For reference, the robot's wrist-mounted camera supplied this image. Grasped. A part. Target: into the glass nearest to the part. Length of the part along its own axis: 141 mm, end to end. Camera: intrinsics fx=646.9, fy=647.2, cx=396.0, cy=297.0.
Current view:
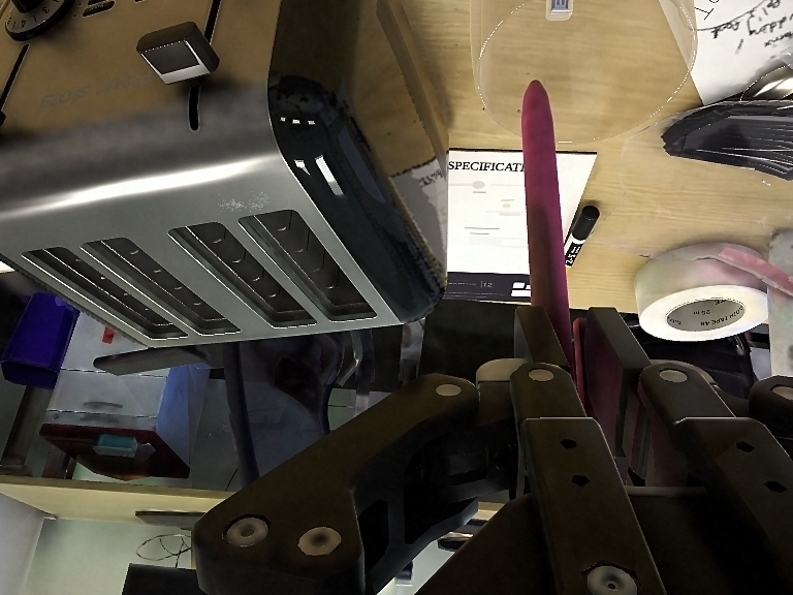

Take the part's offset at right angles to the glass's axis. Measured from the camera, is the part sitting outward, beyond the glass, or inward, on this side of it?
Inward

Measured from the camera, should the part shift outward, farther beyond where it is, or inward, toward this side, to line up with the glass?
Outward

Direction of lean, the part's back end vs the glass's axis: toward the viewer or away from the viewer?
Away

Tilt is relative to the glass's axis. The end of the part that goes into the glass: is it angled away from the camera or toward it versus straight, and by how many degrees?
Toward the camera, 1.5°

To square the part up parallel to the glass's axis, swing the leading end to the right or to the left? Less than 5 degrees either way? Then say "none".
none

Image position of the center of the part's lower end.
[535, 81]

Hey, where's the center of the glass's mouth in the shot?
[581, 72]

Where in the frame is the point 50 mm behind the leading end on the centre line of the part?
[543, 206]

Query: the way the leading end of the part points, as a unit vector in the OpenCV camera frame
[0.04, -0.89, 0.45]

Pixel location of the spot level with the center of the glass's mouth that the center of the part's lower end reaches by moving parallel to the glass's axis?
[532, 36]

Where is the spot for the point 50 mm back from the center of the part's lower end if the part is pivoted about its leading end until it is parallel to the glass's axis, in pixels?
[542, 204]

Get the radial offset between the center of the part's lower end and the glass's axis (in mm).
25.7 mm
